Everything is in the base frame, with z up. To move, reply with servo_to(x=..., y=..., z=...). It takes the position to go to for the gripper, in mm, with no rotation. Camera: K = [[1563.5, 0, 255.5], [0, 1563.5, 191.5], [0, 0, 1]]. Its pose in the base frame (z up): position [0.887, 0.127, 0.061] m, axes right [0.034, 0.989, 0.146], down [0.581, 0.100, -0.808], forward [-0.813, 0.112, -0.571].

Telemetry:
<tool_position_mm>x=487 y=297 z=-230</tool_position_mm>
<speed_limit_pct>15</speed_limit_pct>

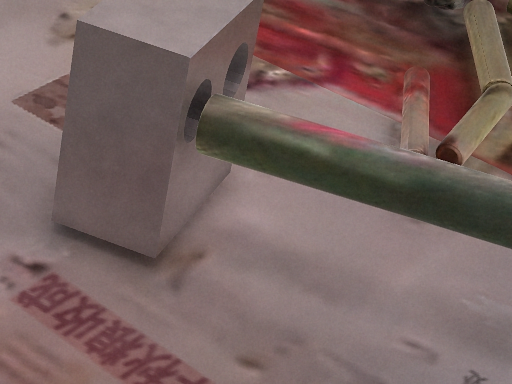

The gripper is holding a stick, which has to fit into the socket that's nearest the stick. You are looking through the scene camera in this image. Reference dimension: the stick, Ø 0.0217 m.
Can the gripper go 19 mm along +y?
servo_to(x=487, y=316, z=-230)
